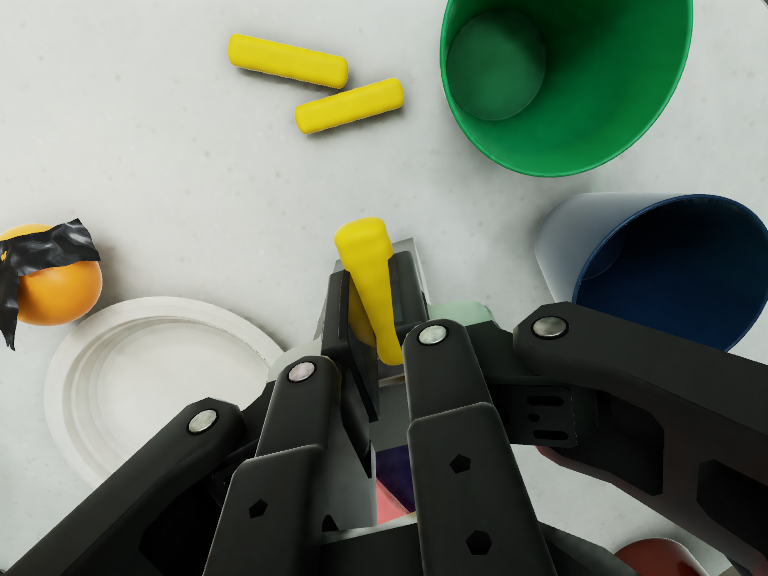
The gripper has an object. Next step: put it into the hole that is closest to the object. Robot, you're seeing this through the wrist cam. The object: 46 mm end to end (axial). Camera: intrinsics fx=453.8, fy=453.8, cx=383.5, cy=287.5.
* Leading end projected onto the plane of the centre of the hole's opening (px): x=405, y=361
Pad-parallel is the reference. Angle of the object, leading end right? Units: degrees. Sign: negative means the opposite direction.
-0.1
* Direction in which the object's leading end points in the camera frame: [0.28, 0.82, 0.50]
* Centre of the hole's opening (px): x=389, y=366
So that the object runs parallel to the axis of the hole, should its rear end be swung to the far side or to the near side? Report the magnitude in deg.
Far side, 7.8°
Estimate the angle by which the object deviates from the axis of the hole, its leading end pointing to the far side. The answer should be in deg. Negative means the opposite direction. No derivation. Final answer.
7.8
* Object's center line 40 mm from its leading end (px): x=363, y=241
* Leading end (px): x=404, y=357
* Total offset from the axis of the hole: 4.9 mm
